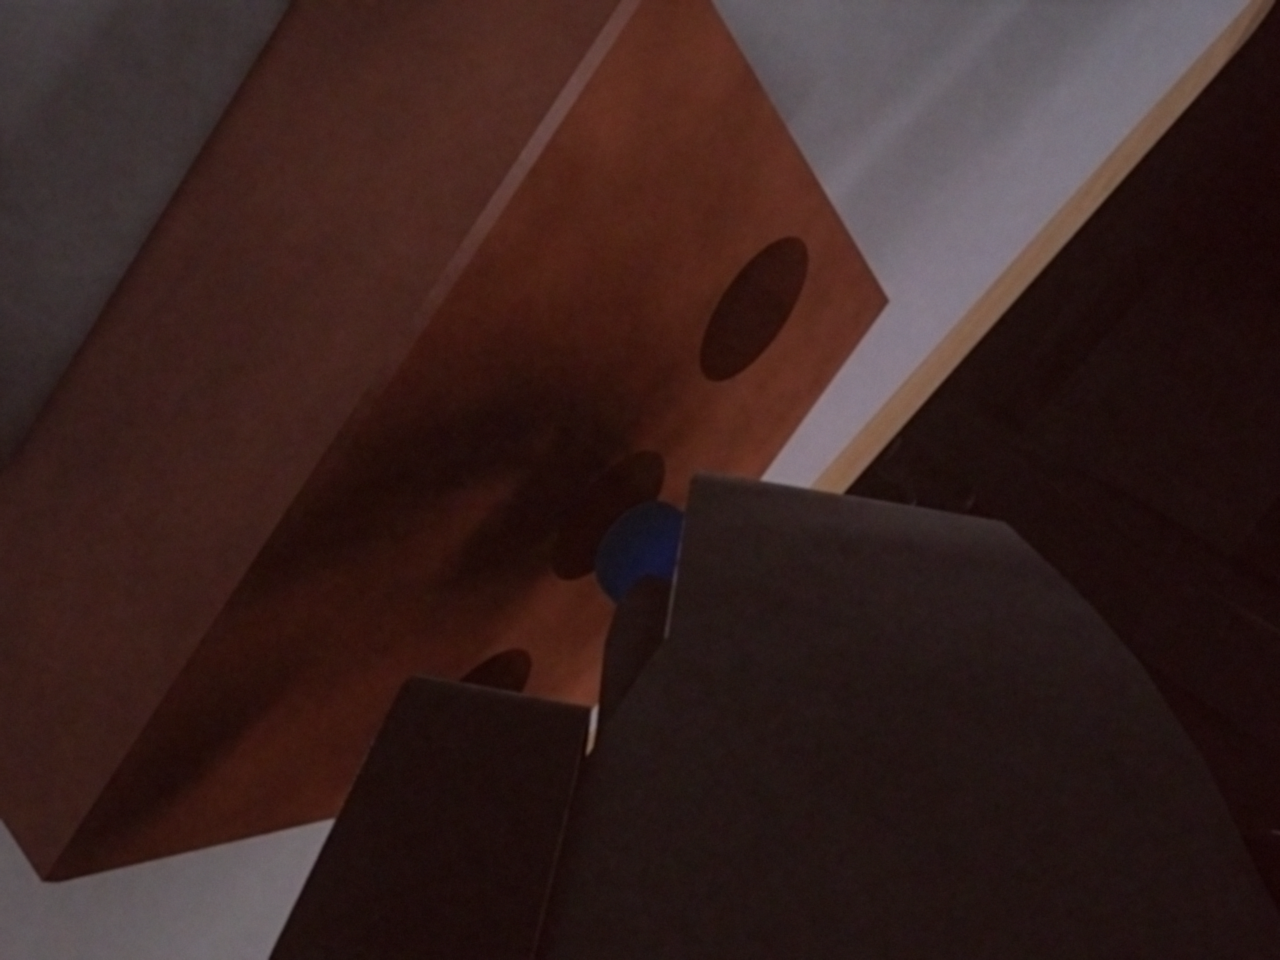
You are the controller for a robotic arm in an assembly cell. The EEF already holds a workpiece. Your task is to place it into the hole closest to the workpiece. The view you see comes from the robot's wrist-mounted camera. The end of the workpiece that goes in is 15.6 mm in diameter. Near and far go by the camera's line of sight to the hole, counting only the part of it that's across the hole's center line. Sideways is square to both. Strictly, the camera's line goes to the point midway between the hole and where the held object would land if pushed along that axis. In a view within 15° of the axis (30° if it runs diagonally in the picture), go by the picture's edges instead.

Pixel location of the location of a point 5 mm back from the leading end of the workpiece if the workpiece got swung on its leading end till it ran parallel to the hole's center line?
(667, 572)
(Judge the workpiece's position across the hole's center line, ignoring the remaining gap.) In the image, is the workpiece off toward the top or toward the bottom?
Bottom
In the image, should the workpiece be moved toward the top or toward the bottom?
Top
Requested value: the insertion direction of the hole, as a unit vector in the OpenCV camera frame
[-0.71, -0.57, 0.41]
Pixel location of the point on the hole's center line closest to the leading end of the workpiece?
(640, 542)
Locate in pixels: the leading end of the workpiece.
(632, 543)
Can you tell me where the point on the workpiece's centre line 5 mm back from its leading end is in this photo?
(664, 569)
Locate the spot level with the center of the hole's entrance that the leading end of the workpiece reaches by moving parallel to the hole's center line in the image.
(601, 517)
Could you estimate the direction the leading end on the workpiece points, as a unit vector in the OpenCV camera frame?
[-0.65, -0.49, 0.58]
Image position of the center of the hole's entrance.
(610, 516)
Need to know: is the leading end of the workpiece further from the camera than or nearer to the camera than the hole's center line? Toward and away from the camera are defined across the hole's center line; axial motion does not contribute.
nearer
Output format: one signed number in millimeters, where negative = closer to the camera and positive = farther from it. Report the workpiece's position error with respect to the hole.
-1.6
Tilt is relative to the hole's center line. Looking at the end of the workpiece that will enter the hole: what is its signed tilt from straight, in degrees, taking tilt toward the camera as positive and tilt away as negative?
-11°
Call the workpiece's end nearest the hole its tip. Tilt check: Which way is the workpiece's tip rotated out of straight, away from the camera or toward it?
The tip is rotated 11° away from the camera.
